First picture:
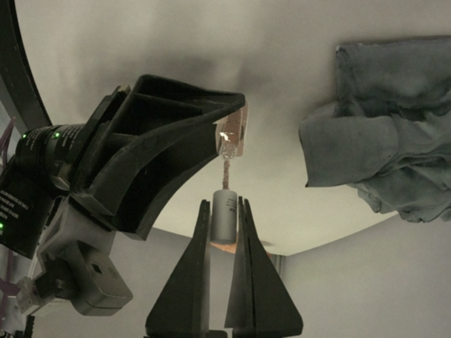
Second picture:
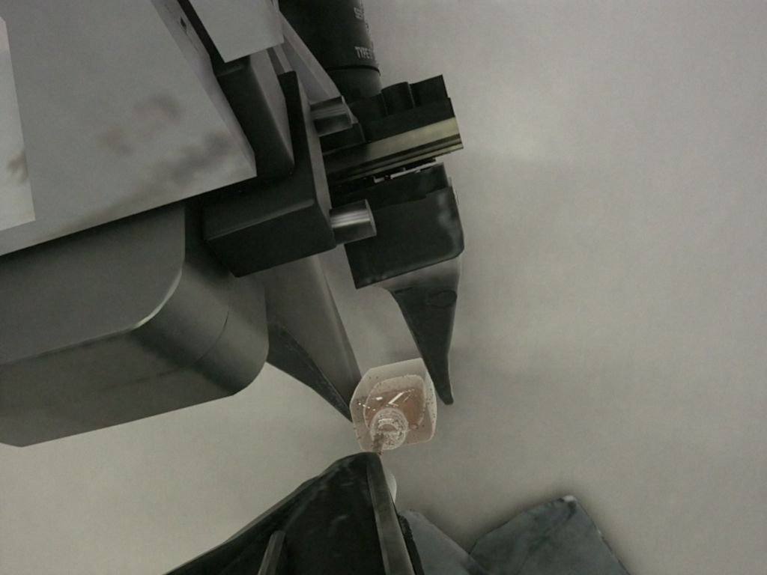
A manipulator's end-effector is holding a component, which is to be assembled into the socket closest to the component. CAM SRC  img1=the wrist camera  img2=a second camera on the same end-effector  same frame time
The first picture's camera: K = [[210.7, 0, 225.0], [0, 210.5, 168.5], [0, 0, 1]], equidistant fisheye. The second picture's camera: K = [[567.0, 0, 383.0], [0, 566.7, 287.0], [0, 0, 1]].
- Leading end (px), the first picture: (227, 160)
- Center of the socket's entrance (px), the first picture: (227, 157)
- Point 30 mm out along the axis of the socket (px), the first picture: (219, 198)
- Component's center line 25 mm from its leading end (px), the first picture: (225, 194)
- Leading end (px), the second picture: (381, 436)
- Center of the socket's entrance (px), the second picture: (387, 433)
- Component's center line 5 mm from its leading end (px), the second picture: (379, 445)
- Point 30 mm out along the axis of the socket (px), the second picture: (373, 481)
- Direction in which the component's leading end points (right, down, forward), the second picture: [0.11, -0.26, 0.96]
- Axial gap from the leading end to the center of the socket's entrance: 1.3 mm
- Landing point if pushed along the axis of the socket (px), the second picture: (381, 435)
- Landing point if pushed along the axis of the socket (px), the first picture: (227, 159)
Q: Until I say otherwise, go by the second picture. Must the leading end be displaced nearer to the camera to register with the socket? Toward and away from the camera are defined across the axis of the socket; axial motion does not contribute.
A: Yes
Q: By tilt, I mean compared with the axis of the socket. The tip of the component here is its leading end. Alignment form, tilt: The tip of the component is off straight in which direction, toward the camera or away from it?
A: The tip is off straight by 5° toward the camera.
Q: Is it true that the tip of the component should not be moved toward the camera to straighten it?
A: Yes
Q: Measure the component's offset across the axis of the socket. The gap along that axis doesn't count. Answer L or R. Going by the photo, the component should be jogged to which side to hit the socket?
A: R
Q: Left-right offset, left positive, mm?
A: 1.6 mm
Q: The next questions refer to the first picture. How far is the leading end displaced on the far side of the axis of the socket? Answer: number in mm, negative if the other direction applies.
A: 1.9
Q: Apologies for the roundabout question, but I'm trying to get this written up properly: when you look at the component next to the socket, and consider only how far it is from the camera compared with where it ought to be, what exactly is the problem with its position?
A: It's too far from the camera
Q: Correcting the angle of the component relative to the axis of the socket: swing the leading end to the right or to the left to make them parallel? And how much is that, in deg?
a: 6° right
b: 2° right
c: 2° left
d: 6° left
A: a
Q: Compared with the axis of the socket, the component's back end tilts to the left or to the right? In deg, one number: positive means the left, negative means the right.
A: -6
